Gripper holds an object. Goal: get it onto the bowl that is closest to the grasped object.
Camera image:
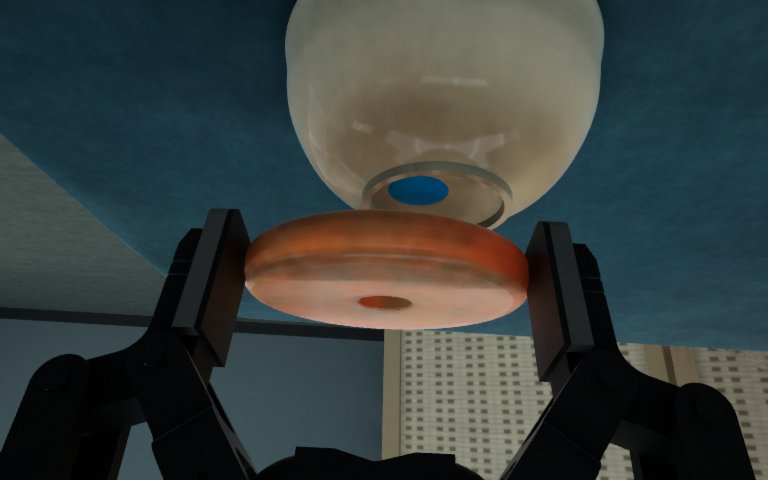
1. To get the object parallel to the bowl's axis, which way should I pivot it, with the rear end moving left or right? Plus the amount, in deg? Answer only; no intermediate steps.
1° left

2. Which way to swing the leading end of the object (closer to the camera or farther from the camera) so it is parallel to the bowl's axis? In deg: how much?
3° farther
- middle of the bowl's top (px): (436, 209)
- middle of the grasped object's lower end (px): (387, 261)
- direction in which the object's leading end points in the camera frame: [0.04, -0.93, 0.36]
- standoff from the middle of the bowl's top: 20 mm
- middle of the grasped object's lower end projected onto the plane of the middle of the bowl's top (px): (390, 206)
